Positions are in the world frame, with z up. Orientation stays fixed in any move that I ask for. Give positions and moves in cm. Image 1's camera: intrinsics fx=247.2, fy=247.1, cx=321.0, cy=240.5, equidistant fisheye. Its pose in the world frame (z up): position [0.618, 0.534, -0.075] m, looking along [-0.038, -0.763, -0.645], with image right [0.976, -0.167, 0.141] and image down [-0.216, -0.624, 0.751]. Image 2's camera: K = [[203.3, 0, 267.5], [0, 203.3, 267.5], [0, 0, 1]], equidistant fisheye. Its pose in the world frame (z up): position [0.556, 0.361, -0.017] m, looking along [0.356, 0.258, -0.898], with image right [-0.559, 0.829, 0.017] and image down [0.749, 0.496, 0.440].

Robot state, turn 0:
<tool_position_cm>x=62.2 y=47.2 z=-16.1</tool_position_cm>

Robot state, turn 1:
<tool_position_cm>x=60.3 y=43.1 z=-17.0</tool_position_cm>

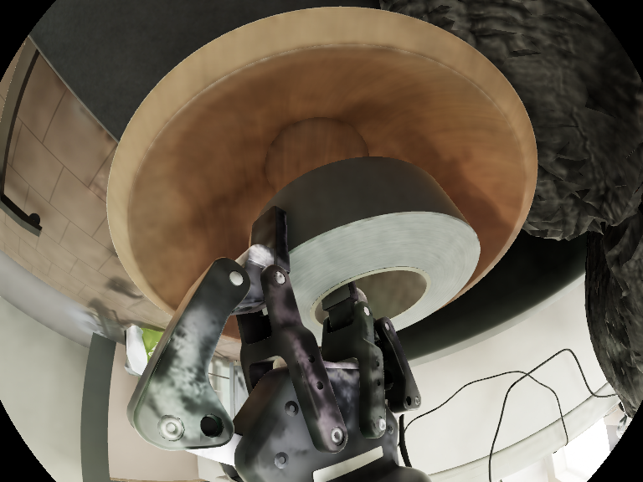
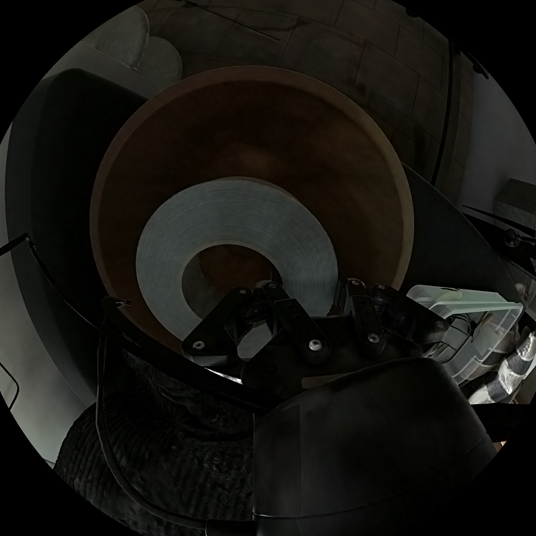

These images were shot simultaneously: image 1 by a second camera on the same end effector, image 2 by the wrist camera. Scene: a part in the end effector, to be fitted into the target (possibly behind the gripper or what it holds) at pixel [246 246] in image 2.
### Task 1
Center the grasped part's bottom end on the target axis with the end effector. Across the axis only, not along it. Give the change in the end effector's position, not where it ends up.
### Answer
x=-1.2 y=0.0 z=0.0

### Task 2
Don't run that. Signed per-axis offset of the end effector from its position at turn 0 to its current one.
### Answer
x=-1.9 y=-4.1 z=-0.9
